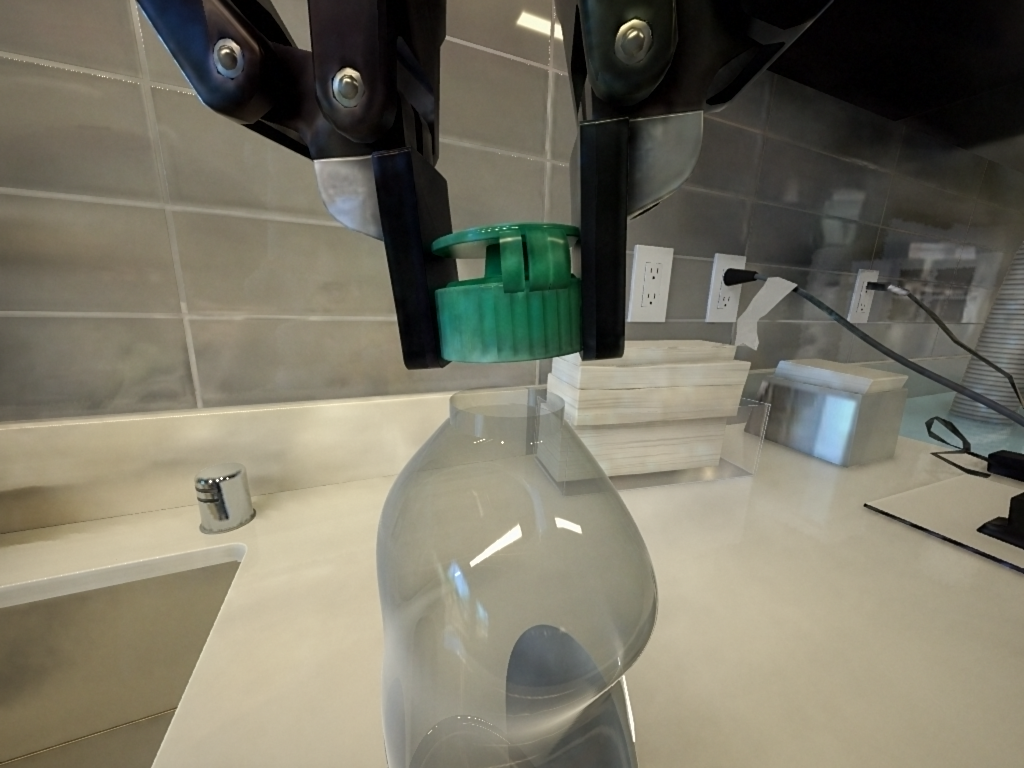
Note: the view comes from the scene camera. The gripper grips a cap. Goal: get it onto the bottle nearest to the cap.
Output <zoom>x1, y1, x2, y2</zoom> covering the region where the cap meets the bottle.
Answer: <zoom>300, 180, 650, 530</zoom>
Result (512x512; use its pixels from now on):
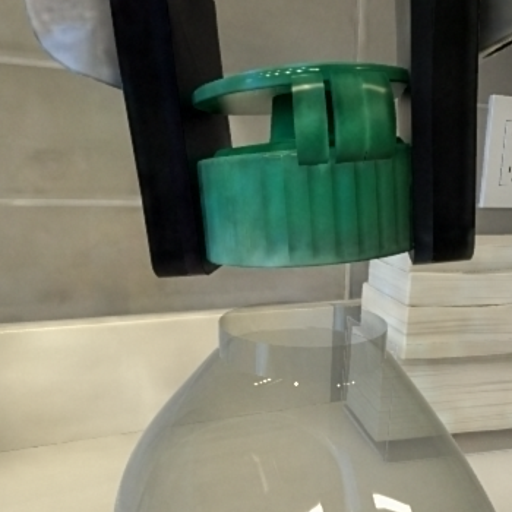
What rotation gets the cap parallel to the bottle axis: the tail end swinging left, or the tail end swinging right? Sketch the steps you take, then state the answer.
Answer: Bottom at (315, 247)
20 mm back along its center line: (304, 92)
If it were straight, that would be at (320, 92)
The difference has a component of 16.2 px left
At about 7.79 px/mm, that's 16.2 / 7.79 = 2.1 mm
Its tail end leans asin(2.1 / 20) = 6° that way, so its bottom points right
=> right
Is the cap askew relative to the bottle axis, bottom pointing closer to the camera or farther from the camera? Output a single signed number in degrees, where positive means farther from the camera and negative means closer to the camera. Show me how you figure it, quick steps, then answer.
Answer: If it were straight, the cap would be seen about 82° from end-on
It's seen about 82° from end-on
Its tail end leans 82 - 82 = 0°
=> 0
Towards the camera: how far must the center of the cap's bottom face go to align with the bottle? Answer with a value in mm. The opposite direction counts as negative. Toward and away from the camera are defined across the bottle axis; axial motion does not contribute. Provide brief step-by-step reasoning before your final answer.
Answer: Bottom at (315, 247), bottle at (302, 349)
Gap along the axis ≈ 14.3 mm
Pushed straight on, it lands at (312, 346)
Its miss has a component of 3.5 px farther from the camera
Scale that way ≈ 2.24 px/mm
Offset = 3.5 / 2.24 = 1.6 mm
=> 1.6
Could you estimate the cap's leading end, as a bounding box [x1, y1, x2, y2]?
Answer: [206, 232, 426, 268]
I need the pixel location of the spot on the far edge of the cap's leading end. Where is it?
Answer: (315, 234)
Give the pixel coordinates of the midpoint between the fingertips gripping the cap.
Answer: (318, 260)
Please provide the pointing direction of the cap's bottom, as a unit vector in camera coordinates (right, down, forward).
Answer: [0.08, 0.97, 0.24]
